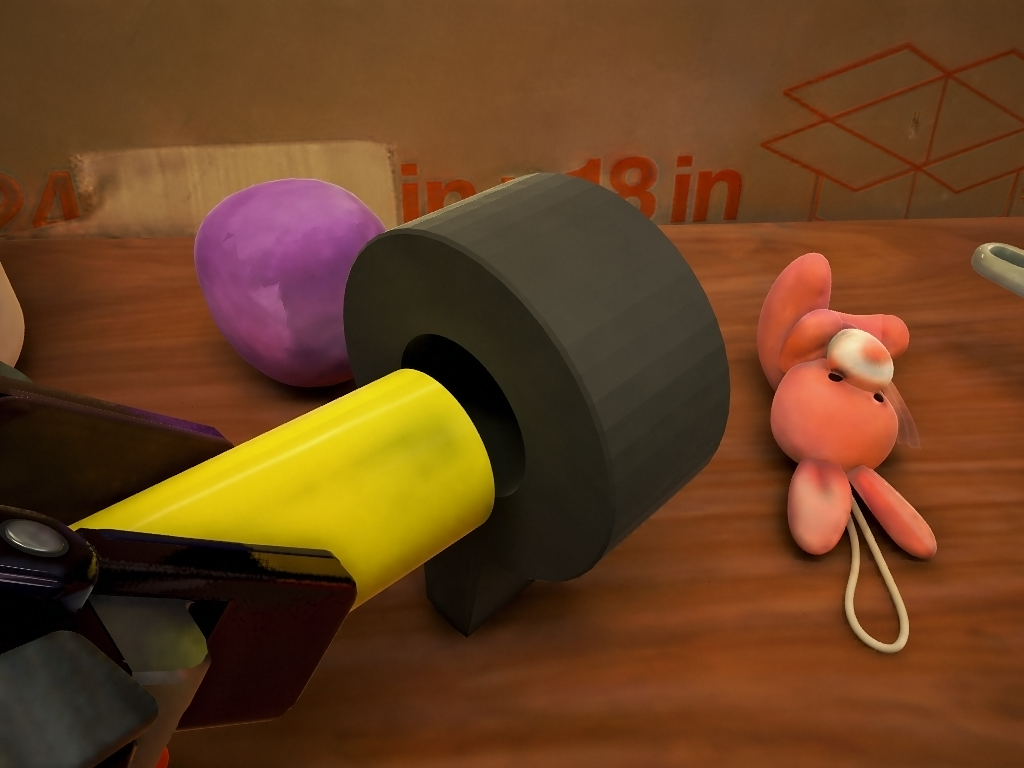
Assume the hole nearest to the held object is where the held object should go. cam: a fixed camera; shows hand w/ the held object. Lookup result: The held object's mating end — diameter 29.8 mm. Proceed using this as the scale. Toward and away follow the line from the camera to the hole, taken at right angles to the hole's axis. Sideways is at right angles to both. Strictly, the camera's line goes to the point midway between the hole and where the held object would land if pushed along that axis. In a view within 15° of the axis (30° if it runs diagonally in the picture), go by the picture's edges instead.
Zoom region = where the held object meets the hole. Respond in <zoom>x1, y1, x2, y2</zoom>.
<zoom>210, 170, 620, 580</zoom>
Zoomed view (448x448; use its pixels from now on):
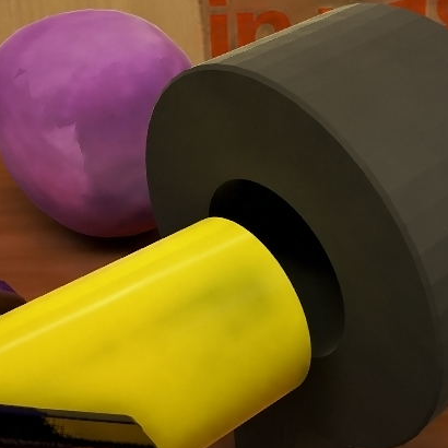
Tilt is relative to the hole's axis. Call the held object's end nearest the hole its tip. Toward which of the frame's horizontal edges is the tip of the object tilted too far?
Toward the bottom edge
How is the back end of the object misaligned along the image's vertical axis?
Tilted up
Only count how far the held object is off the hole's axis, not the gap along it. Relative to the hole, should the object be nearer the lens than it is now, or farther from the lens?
Nearer
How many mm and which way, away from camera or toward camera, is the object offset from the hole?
3.0 mm away from the camera.
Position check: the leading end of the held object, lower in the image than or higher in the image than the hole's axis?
Lower
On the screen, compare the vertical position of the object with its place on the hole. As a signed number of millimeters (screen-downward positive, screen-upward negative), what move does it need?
-2.4 mm
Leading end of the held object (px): (248, 304)
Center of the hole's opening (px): (272, 270)
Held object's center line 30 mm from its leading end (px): (75, 400)
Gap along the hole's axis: 5.2 mm
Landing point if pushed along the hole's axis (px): (272, 288)
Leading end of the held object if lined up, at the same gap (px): (247, 286)
